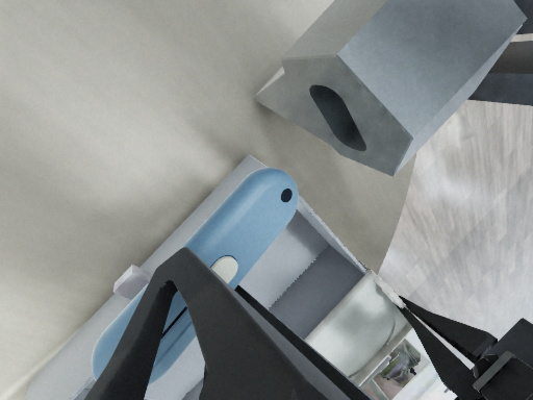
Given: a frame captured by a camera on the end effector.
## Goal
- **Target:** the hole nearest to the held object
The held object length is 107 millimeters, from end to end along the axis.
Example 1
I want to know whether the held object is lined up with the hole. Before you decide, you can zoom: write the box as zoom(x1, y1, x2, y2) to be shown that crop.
zoom(130, 30, 450, 350)
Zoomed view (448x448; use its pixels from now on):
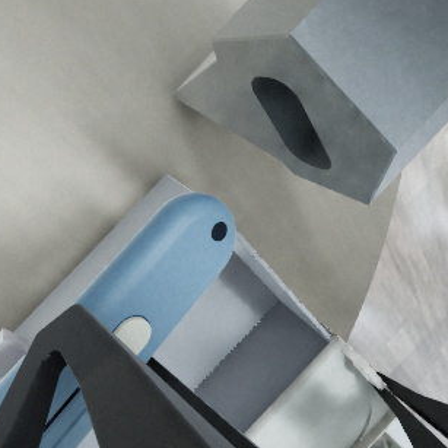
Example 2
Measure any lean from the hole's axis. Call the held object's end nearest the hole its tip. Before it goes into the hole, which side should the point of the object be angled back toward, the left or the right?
It should be angled back toward the right.
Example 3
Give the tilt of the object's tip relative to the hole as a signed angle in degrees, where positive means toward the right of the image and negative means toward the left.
-2°
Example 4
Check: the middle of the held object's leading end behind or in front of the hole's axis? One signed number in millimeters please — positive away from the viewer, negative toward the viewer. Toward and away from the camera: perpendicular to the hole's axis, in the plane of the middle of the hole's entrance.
+11.7
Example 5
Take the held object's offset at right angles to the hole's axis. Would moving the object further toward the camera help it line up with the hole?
Yes
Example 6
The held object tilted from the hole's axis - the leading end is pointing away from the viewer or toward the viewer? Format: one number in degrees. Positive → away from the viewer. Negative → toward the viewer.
+13
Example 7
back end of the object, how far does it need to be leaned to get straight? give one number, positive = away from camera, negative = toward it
+13°
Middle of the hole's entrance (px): (292, 126)
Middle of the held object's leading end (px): (222, 205)
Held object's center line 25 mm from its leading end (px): (172, 262)
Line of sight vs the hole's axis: 68°
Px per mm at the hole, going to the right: 3.4
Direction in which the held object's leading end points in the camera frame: [0.64, -0.74, 0.22]
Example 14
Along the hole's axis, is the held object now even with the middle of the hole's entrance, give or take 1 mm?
No
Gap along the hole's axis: 29.7 mm
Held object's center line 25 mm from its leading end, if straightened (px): (170, 260)
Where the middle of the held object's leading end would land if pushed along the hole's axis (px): (284, 139)
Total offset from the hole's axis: 11.7 mm
